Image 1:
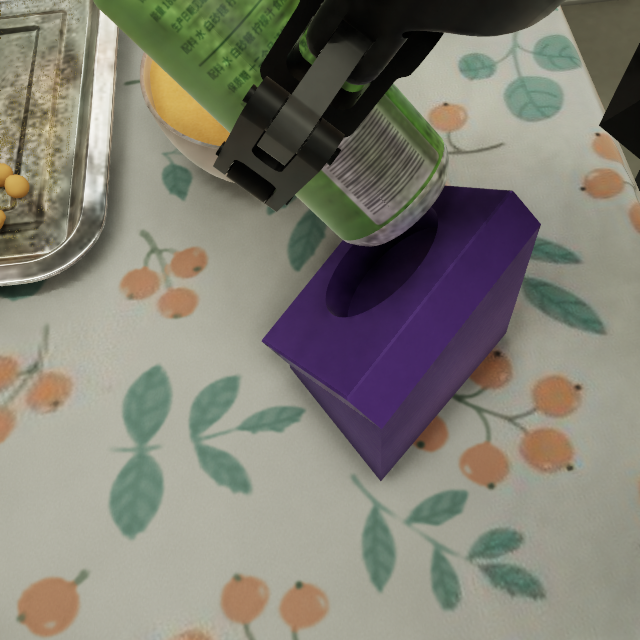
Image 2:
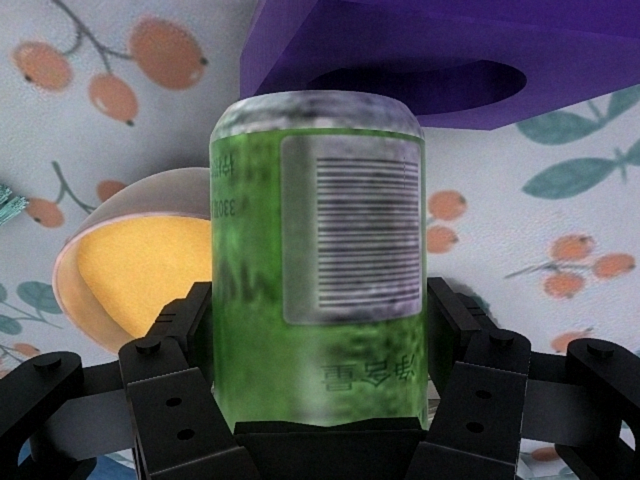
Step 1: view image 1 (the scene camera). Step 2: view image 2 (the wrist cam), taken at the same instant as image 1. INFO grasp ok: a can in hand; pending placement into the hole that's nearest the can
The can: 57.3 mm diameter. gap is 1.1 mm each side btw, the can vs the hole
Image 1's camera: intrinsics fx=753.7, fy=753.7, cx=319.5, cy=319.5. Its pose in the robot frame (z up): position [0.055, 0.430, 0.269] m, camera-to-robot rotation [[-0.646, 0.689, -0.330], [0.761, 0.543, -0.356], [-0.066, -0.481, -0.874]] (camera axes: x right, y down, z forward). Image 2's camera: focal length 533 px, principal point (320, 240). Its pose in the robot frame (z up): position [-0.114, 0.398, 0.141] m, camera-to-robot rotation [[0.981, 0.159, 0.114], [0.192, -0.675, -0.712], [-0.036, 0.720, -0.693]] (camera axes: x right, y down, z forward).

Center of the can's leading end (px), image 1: (402, 201)
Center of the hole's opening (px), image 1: (379, 259)
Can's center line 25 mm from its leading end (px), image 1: (362, 160)
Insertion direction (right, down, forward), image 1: [0.67, 0.60, 0.43]
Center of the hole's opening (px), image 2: (411, 92)
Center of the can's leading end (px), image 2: (317, 112)
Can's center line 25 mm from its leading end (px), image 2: (318, 205)
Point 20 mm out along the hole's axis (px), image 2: (411, 165)
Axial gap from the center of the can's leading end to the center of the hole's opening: 6.1 mm
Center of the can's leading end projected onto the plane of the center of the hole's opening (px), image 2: (316, 90)
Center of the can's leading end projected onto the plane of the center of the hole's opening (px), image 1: (411, 211)
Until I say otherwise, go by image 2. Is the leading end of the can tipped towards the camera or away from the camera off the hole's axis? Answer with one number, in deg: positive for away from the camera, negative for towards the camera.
-1
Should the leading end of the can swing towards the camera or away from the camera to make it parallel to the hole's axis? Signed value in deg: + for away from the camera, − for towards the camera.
1
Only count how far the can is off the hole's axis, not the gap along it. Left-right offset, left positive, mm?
25.6 mm
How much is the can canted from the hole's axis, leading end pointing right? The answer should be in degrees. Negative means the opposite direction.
0
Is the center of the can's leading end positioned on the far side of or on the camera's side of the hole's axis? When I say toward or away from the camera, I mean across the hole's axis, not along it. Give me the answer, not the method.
Camera's side
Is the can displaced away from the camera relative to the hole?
No
